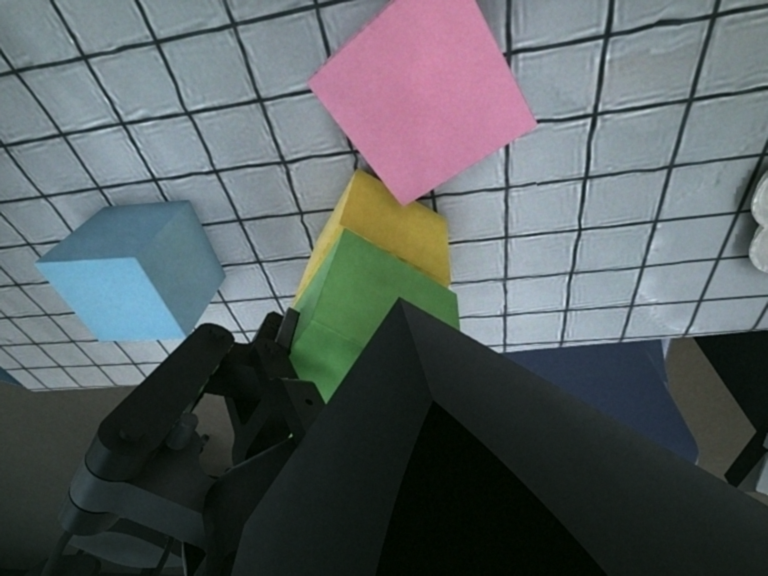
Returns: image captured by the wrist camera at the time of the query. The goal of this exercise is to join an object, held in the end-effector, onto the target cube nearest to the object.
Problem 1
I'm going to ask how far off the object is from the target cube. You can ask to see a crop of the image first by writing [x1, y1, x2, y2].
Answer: [260, 190, 540, 470]
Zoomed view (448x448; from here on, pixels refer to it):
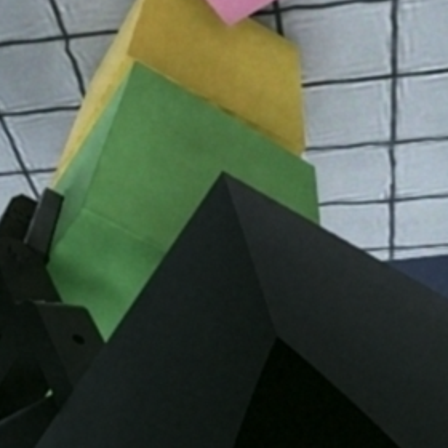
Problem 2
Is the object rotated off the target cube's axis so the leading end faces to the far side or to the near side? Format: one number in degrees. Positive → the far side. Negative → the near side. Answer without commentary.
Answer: 5
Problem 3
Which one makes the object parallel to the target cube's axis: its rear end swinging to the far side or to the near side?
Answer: Far side
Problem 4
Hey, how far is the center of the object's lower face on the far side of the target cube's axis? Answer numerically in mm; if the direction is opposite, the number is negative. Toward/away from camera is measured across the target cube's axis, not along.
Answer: -4.3
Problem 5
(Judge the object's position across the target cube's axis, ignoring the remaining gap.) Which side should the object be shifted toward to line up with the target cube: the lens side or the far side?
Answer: the far side
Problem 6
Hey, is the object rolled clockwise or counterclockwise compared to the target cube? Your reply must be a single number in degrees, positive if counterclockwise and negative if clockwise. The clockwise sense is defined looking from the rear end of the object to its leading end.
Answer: -2
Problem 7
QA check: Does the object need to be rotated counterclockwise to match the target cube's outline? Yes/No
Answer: Yes
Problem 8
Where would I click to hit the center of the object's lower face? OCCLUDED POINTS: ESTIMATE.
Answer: (173,184)
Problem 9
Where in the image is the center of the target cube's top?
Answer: (171,170)
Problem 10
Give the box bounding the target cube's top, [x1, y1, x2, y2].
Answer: [48, 55, 307, 259]
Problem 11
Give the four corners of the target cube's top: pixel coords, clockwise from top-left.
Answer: (125,55), (307,150), (206,259), (48,188)
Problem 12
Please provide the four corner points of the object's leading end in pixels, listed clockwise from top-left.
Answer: (136,57), (315,164), (202,283), (43,201)
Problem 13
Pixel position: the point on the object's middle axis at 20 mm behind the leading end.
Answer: (166,221)
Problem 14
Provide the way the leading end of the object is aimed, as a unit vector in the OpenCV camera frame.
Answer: [0.09, -0.58, 0.81]
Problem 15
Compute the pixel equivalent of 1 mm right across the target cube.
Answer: 2.7
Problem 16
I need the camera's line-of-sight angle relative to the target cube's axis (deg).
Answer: 42
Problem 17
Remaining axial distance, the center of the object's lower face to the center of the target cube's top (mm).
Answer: 11.4 mm
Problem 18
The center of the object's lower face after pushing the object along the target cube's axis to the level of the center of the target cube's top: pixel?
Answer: (177,162)
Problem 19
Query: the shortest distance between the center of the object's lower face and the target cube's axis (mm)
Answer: 4.6
